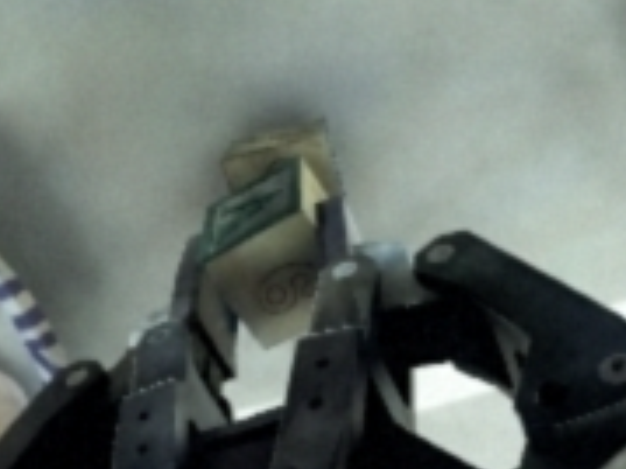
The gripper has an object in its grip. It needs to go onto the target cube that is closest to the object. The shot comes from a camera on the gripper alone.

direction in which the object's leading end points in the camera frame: [0.02, -0.41, 0.91]
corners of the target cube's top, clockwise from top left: (219, 159), (326, 131), (354, 235), (249, 261)
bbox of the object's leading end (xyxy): [205, 153, 357, 287]
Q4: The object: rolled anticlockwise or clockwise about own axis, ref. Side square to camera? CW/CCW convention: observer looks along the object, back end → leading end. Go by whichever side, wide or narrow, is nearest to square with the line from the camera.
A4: anticlockwise
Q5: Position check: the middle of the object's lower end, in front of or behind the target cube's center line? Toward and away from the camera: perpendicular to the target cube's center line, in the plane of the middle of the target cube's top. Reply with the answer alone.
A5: behind
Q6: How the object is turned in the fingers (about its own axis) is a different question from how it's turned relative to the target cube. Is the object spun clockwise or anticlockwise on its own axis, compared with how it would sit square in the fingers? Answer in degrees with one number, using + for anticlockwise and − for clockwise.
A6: 8
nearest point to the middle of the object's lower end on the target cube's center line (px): (286, 203)
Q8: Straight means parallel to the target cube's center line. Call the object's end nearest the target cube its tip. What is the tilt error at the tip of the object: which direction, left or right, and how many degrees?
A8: Left, 3°
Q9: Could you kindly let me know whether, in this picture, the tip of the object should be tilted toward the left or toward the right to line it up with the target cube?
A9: The tip should be tilted toward the right.
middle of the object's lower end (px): (282, 223)
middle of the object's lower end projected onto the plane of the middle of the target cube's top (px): (283, 217)
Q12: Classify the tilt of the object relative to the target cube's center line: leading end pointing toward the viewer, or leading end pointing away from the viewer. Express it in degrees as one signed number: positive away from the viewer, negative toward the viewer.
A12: -11
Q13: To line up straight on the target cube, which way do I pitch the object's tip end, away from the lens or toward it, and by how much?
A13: Away from the lens, 11°
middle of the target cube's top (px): (287, 197)
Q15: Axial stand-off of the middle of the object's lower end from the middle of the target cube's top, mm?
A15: Unclear at this size: about 0 to 13 mm. A closer look would help.
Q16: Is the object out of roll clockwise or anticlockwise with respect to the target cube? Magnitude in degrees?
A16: 16° anticlockwise
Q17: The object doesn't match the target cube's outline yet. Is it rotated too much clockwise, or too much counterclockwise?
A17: It's rotated too much counterclockwise.
